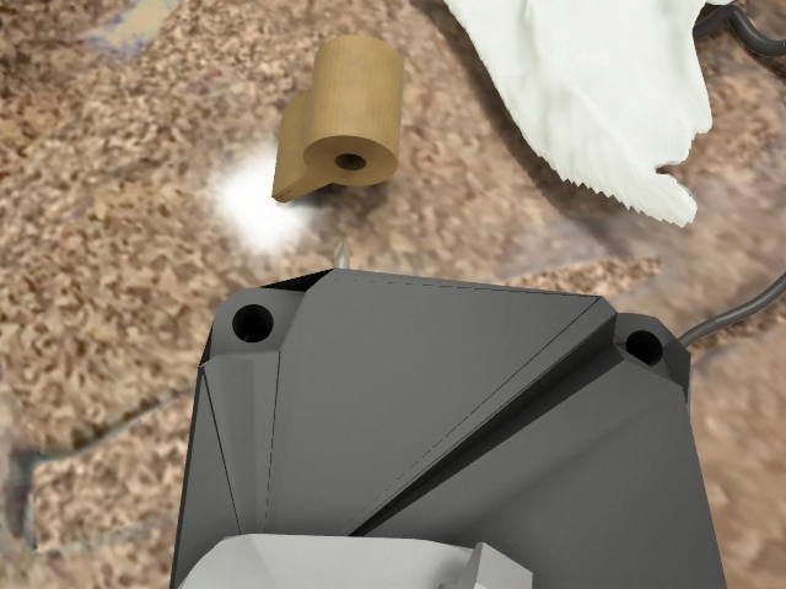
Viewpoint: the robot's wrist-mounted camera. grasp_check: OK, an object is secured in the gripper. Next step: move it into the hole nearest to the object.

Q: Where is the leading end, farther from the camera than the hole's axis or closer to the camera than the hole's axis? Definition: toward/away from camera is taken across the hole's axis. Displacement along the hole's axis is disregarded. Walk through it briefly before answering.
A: Leading end at [342, 241], hole at [350, 162]
Gap along the axis ≈ 25.1 mm
Pushed straight in, it lands at [348, 173]
Its miss has a component of 11.4 px farther from the camera
Scale that way ≈ 1.58 px/mm
Offset = 11.4 / 1.58 = 7.2 mm
Answer: Farther

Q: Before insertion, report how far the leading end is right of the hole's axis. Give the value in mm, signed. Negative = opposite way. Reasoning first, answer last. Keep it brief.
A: Leading end at [342, 241], hole at [350, 162]
Gap along the axis ≈ 25.1 mm
Pushed straight in, it lands at [348, 173]
Its miss has a component of 0.8 px left
Scale that way ≈ 3.04 px/mm
Offset = 0.8 / 3.04 = 0.3 mm
Answer: -0.3

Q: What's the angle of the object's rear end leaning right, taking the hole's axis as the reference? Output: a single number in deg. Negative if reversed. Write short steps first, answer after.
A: Leading end at [342, 241]
10 mm back along its center line: [341, 265]
If it were straight, that would be at [339, 270]
The difference has a component of 1.6 px right
At about 3.19 px/mm, that's 1.6 / 3.19 = 0.5 mm
Its rear end leans asin(0.5 / 10) = 3° that way, so its leading end points left
Answer: 3

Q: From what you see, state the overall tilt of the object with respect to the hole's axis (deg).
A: 17 degrees
